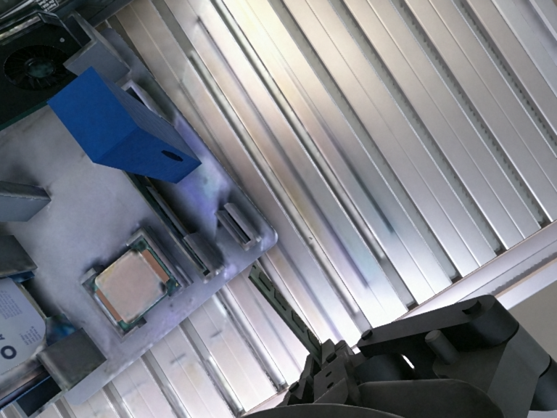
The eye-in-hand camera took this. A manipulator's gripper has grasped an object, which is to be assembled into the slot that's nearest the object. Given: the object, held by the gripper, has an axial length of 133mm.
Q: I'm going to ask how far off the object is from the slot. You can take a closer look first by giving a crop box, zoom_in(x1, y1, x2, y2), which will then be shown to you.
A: zoom_in(10, 30, 350, 370)
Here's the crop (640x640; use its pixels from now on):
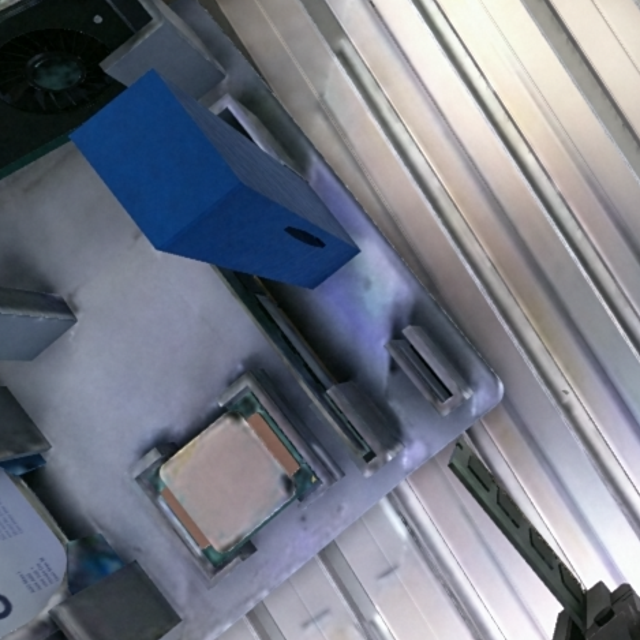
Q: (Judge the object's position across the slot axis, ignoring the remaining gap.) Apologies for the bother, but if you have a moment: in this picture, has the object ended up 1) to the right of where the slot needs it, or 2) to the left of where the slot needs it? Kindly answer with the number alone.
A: 2
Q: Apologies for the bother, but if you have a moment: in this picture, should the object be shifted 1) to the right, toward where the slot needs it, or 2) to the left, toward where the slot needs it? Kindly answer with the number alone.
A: 1
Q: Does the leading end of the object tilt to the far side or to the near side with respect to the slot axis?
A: Near side
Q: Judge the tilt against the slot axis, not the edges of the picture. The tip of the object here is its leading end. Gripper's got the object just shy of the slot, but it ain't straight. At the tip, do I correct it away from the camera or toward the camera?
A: Away
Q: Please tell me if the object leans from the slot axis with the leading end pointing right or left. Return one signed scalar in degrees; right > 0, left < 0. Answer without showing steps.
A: -1
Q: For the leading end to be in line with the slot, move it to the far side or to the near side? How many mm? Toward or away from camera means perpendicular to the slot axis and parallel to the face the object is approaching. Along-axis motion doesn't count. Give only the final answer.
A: 20.5 mm to the far side
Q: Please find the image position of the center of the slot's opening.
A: [306, 238]
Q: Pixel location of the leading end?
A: [454, 449]
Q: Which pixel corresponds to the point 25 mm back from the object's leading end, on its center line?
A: [510, 517]
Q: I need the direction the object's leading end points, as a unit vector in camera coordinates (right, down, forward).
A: [-0.63, -0.78, -0.03]
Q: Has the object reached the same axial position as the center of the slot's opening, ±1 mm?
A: No
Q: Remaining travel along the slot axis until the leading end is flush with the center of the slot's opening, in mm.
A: 82.5 mm
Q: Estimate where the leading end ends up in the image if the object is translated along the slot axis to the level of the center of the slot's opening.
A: [278, 223]
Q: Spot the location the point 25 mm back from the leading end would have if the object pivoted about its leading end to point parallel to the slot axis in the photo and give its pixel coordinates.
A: [509, 519]
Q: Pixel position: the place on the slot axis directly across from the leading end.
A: [462, 437]
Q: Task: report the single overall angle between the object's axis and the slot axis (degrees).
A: 3
